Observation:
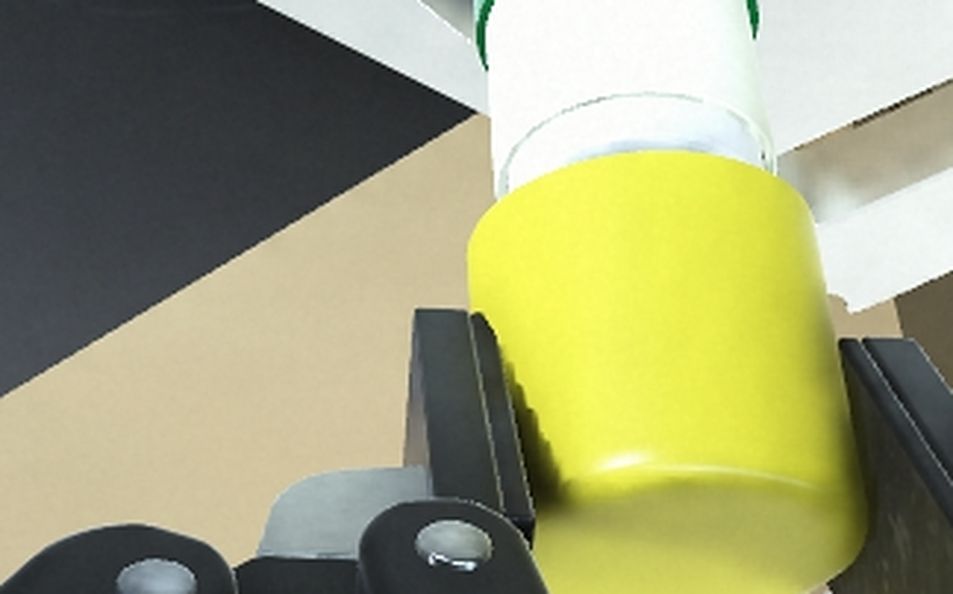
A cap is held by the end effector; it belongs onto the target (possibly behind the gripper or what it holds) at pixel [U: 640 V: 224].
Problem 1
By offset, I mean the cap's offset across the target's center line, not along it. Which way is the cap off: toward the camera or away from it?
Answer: Toward the camera, 5.5 mm.
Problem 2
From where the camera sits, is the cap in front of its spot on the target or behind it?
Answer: in front
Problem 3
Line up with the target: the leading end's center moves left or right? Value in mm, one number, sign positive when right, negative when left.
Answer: +0.3
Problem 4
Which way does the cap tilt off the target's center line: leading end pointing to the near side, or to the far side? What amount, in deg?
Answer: Near side, 5 deg
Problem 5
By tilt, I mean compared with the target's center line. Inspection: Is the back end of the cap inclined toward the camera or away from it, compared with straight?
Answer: The back end is inclined 5° away from the camera.
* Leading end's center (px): (639, 247)
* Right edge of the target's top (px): (772, 210)
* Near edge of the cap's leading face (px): (627, 149)
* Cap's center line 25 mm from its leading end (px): (672, 507)
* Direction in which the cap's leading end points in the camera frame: [-0.01, -0.78, 0.63]
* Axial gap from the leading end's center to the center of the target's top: 6.9 mm
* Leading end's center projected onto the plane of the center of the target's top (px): (632, 188)
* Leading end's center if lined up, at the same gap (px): (647, 283)
